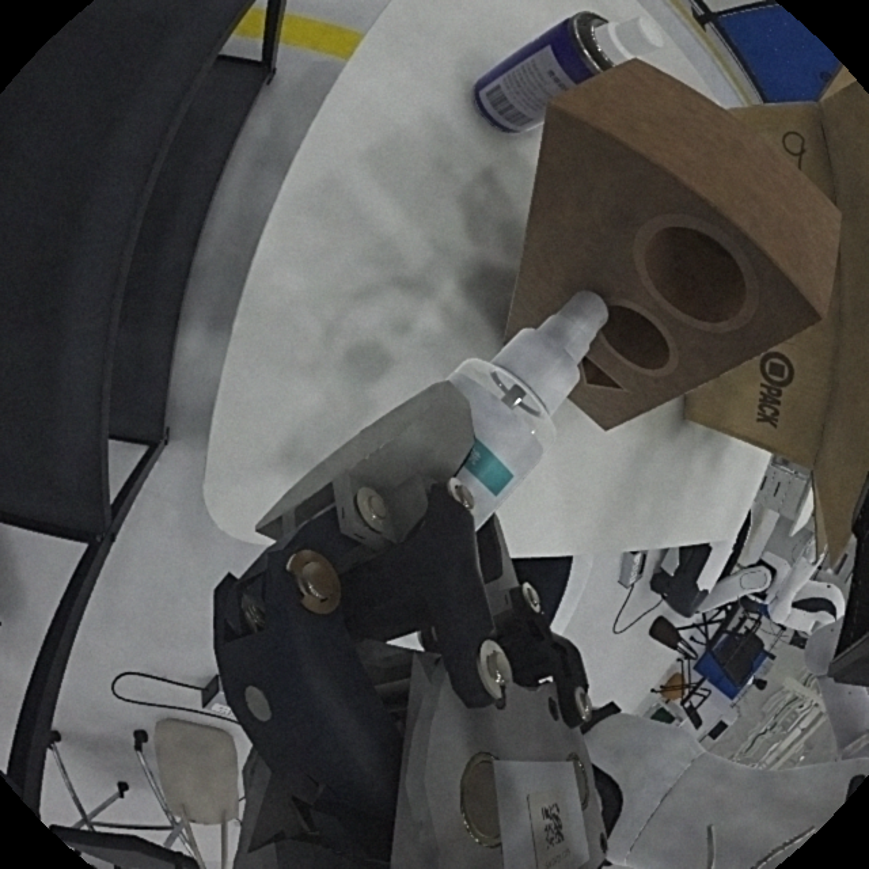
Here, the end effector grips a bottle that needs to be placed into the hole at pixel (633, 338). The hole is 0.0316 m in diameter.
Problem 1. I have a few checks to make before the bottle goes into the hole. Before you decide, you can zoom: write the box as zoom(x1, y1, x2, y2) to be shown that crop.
zoom(360, 170, 720, 530)
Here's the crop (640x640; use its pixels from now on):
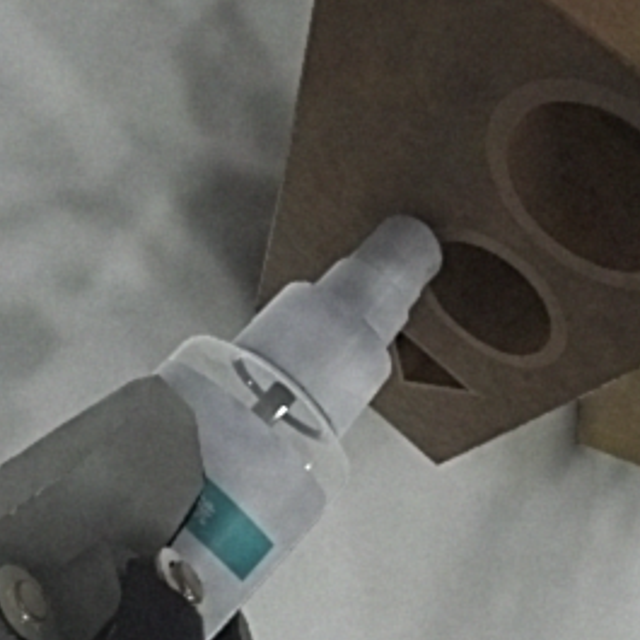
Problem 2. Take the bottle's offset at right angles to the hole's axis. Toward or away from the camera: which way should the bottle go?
Away from the camera
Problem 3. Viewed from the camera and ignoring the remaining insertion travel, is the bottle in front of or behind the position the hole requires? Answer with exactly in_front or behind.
in_front
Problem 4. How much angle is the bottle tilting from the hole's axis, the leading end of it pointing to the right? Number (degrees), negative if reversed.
0.8
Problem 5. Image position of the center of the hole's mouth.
(486, 300)
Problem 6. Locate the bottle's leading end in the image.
(415, 240)
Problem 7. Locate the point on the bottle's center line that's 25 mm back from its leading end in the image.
(344, 322)
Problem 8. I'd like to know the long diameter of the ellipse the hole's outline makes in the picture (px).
150
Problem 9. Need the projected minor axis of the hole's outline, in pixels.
80
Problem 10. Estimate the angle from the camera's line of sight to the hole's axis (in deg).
56.7
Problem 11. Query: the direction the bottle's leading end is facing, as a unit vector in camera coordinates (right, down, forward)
[0.68, -0.74, 0.05]
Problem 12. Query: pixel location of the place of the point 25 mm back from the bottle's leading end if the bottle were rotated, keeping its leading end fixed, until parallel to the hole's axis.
(346, 323)
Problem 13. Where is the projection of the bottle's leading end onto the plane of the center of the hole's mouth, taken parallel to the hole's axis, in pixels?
(421, 234)
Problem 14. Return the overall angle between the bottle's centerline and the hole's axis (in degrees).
0.8
